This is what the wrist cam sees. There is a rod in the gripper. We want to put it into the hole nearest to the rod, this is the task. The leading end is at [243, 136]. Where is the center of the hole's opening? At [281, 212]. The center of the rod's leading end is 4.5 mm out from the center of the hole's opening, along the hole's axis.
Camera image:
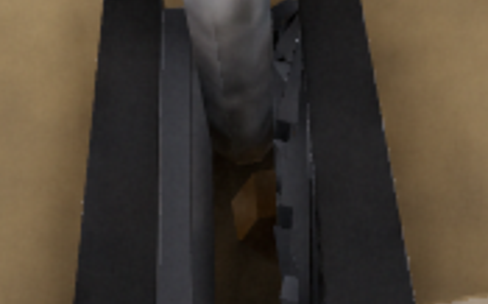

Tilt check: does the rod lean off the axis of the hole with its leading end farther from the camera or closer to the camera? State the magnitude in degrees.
closer, 1°

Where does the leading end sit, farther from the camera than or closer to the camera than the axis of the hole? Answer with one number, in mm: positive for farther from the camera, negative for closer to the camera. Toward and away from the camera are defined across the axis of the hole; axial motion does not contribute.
+8.7

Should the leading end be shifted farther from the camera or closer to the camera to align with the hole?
closer

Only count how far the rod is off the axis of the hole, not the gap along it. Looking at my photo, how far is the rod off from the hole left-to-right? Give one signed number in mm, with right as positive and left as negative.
-4.1 mm

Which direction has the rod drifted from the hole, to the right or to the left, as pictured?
It has drifted to the left.

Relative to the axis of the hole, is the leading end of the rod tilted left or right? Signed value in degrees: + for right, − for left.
+1
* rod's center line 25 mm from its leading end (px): [230, 31]
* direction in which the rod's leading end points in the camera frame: [0.12, 0.56, 0.82]
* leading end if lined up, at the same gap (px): [280, 198]
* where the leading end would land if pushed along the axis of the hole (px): [245, 151]
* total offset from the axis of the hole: 9.6 mm
